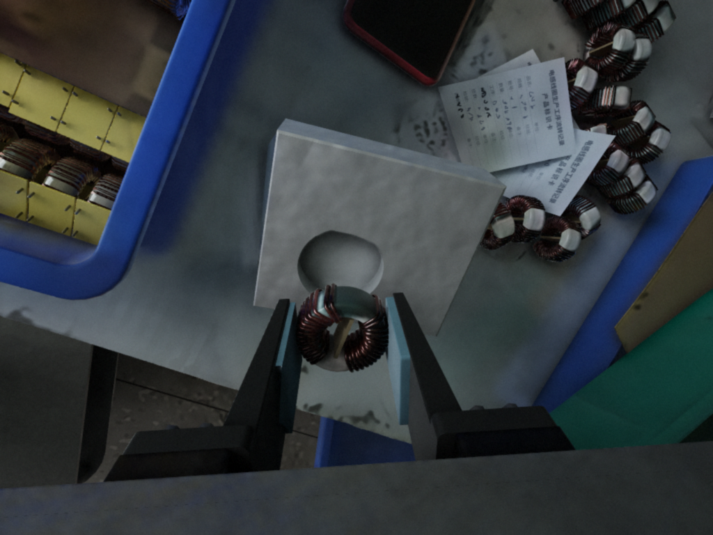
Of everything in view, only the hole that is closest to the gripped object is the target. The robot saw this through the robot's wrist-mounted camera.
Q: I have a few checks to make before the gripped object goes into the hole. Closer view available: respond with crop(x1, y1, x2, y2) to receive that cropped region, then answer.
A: crop(260, 200, 440, 380)
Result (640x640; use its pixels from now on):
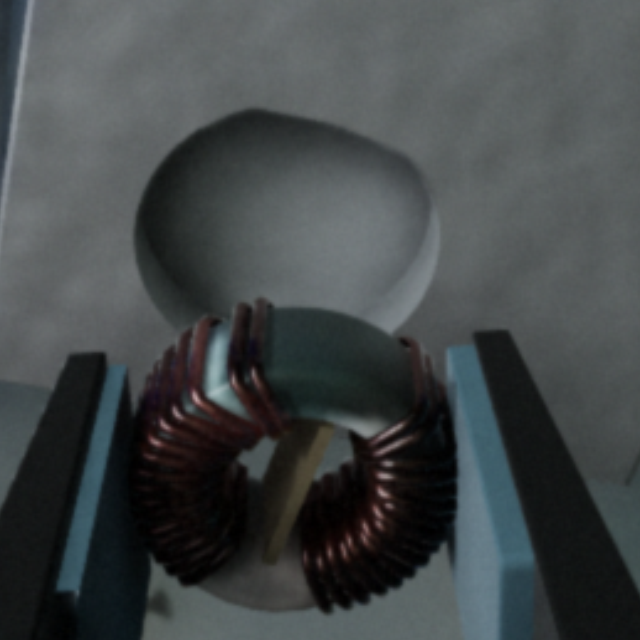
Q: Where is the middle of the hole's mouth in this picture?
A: (287, 245)
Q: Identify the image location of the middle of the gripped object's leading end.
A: (293, 410)
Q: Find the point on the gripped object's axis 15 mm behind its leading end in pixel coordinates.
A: (296, 497)
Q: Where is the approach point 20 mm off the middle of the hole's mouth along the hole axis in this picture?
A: (289, 328)
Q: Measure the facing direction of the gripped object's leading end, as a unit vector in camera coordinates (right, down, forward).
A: [-0.05, -0.52, 0.85]
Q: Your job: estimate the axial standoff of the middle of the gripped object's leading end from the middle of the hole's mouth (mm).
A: 29 mm
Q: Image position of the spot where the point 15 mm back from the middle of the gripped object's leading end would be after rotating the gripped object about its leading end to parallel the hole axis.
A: (295, 496)
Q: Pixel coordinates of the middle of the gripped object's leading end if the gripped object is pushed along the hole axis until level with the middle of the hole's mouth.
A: (290, 279)
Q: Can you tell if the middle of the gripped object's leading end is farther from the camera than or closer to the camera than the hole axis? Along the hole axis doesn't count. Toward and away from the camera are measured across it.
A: farther
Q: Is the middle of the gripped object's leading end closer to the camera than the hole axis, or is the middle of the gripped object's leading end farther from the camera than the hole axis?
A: farther
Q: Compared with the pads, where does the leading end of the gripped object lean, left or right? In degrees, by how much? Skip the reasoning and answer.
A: 0°
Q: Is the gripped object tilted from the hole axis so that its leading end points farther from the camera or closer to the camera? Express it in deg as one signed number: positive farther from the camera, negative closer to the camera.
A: -1
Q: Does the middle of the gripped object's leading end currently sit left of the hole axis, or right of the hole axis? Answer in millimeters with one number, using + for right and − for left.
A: 0
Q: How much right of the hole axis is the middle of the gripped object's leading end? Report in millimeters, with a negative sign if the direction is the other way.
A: 0
